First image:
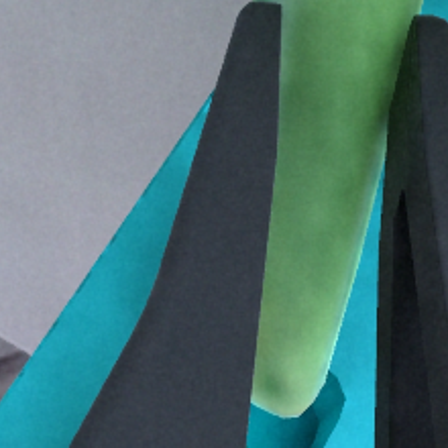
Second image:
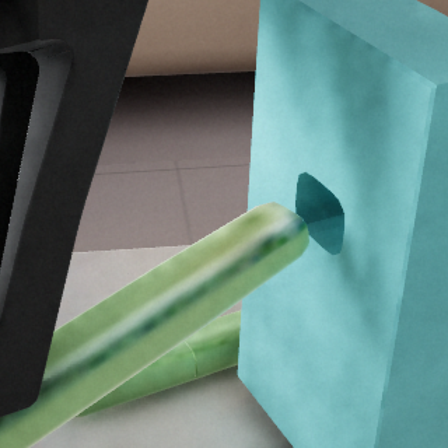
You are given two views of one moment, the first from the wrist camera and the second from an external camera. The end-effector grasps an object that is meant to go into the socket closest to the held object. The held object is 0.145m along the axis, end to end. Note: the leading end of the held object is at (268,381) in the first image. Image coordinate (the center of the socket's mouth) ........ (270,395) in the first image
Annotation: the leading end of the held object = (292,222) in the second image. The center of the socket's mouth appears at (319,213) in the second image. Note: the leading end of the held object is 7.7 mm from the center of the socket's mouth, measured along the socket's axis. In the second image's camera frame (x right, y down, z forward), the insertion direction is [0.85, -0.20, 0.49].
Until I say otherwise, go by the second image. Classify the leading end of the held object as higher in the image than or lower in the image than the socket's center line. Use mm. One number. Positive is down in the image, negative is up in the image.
0

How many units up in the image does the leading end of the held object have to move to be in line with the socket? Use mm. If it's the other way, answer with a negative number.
0

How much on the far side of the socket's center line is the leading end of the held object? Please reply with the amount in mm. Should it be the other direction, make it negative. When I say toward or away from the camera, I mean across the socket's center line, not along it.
-1

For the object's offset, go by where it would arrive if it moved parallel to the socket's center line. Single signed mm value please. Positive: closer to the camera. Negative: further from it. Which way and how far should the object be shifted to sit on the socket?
-1

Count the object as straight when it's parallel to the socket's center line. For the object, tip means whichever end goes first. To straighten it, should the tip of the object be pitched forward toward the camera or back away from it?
The tip should be pitched forward toward the camera.

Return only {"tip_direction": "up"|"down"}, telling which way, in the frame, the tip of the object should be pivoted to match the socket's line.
{"tip_direction": "down"}
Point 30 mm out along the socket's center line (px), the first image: (312,343)
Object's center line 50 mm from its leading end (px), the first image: (309,152)
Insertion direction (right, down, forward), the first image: [-0.18, 0.43, 0.88]
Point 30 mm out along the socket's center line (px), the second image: (194,246)
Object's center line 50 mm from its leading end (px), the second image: (95,352)
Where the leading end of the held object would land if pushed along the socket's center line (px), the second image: (322,214)
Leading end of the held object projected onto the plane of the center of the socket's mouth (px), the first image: (259,393)
